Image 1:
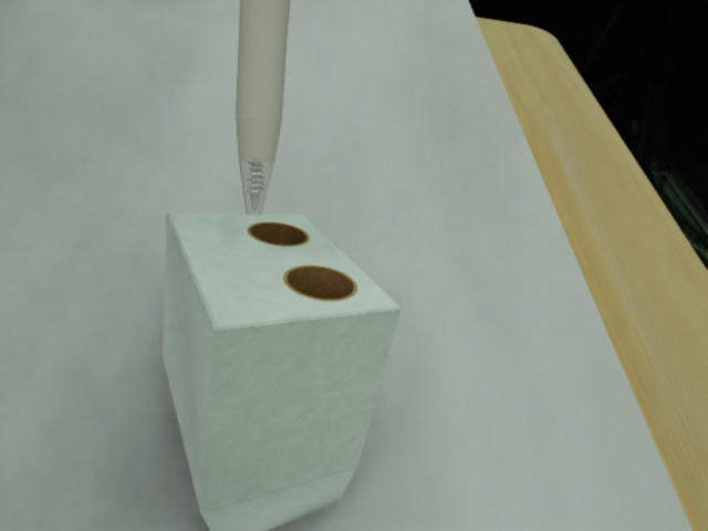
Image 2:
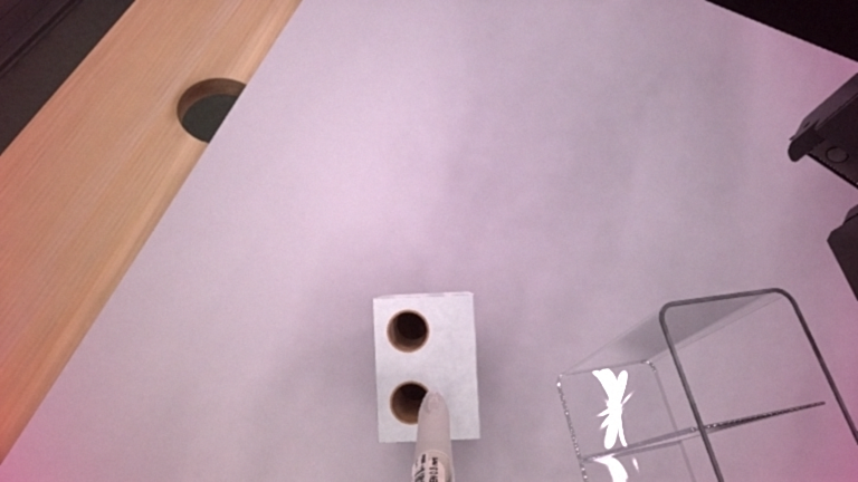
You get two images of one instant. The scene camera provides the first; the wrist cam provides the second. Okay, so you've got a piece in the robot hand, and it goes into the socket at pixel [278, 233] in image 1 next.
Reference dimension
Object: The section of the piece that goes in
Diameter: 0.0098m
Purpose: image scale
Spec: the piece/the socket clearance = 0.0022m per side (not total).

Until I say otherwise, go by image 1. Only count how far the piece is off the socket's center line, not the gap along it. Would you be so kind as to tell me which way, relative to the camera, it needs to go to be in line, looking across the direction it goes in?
Away from the camera
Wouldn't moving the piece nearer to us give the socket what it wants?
No
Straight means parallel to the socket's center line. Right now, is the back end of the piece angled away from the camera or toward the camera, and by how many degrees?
Away from the camera, 9 degrees
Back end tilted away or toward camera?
away
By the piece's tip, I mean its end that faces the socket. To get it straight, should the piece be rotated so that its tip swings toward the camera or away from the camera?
Away from the camera
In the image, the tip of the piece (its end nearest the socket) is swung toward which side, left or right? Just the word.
right
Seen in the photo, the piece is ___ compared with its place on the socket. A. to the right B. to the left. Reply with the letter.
B
